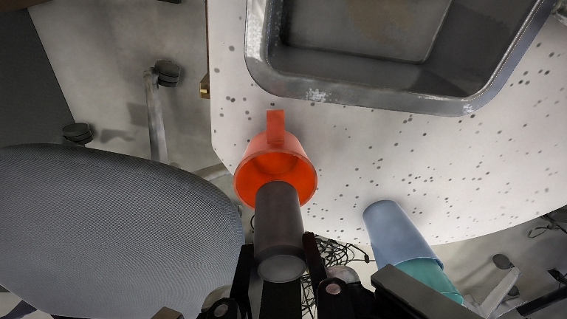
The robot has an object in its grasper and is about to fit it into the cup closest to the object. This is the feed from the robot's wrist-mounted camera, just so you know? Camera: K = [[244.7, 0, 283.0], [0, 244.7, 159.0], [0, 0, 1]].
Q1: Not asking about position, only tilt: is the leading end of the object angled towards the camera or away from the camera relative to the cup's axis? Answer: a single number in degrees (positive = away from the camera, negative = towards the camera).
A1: 1

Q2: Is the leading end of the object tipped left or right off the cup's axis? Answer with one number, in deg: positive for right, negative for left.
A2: -1

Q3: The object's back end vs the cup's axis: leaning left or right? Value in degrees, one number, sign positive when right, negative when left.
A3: 1
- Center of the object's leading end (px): [276, 193]
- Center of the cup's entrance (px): [275, 185]
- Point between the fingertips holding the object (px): [281, 250]
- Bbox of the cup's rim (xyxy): [236, 152, 314, 212]
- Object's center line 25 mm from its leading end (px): [278, 222]
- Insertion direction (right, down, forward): [-0.05, -0.57, 0.82]
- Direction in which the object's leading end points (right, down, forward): [-0.07, -0.56, 0.83]
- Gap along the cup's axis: 8.3 mm
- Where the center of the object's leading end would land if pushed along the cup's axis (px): [276, 185]
